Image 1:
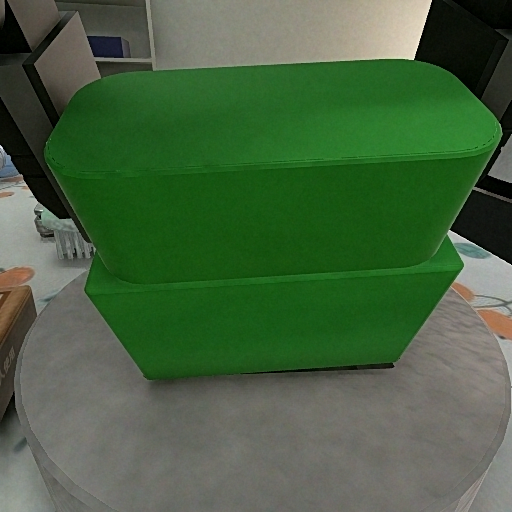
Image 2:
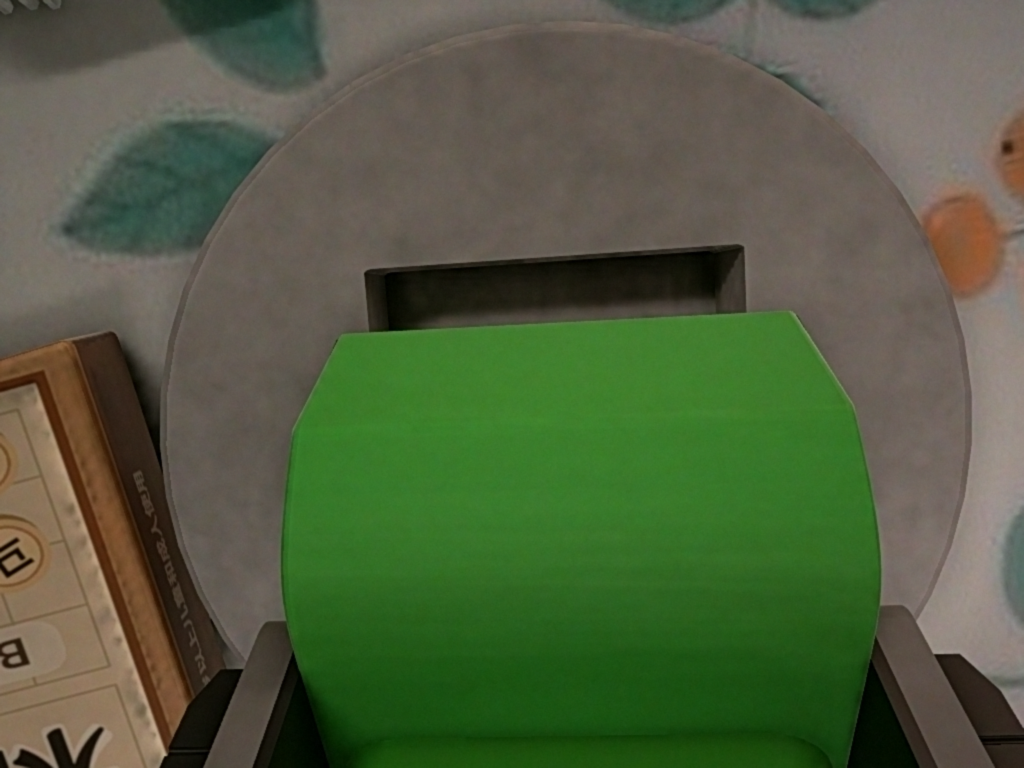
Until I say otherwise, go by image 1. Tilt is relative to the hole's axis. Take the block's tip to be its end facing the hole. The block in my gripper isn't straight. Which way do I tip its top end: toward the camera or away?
Away from the camera.
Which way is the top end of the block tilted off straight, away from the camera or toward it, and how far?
Toward the camera, 24 degrees
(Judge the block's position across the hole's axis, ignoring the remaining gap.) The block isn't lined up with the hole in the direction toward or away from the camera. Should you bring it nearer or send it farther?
Farther
